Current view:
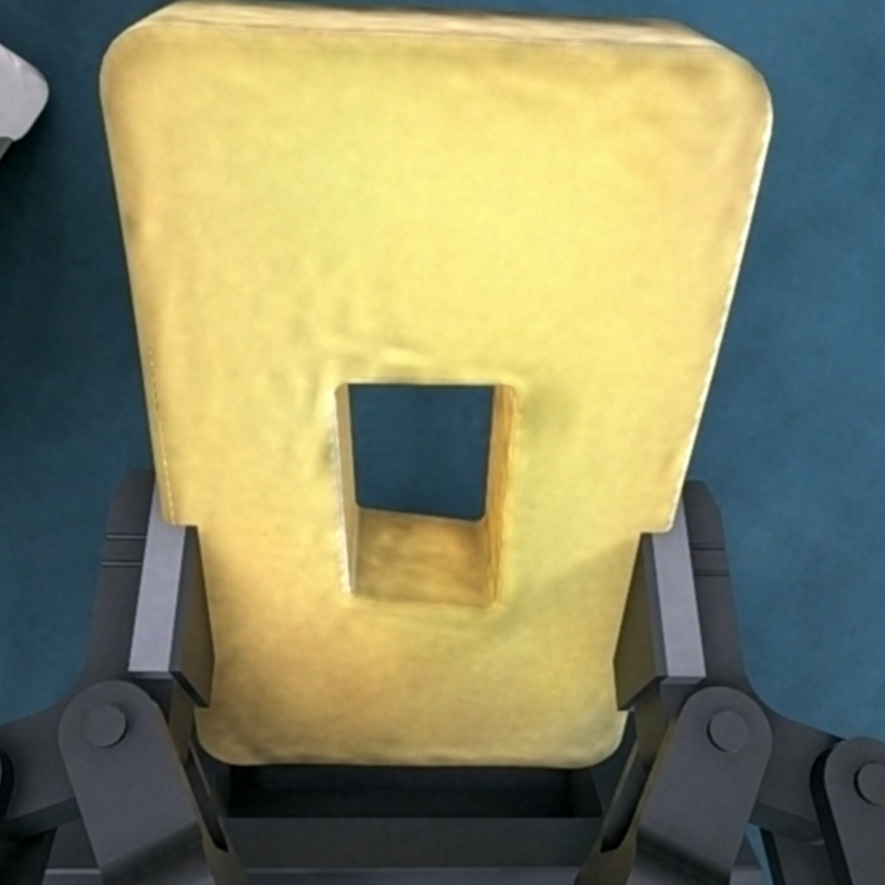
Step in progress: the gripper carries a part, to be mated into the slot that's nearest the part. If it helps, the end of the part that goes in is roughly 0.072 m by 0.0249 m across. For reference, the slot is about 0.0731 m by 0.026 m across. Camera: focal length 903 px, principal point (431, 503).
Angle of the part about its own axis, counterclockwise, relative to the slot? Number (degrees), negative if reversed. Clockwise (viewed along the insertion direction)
-1
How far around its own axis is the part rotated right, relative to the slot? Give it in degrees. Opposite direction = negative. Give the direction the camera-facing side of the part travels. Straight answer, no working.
-1
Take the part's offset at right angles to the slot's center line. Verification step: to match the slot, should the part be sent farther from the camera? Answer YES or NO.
YES
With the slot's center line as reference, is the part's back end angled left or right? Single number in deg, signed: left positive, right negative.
0
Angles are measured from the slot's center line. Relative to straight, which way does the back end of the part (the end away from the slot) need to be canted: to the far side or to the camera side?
Far side
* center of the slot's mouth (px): (407, 768)
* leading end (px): (410, 716)
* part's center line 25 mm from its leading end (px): (414, 615)
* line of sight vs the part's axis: 42°
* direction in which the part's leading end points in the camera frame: [-0.04, 0.82, 0.57]
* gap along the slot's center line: 16.4 mm
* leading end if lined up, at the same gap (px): (410, 701)
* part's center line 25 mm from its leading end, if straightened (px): (416, 601)
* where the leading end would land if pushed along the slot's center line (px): (406, 784)
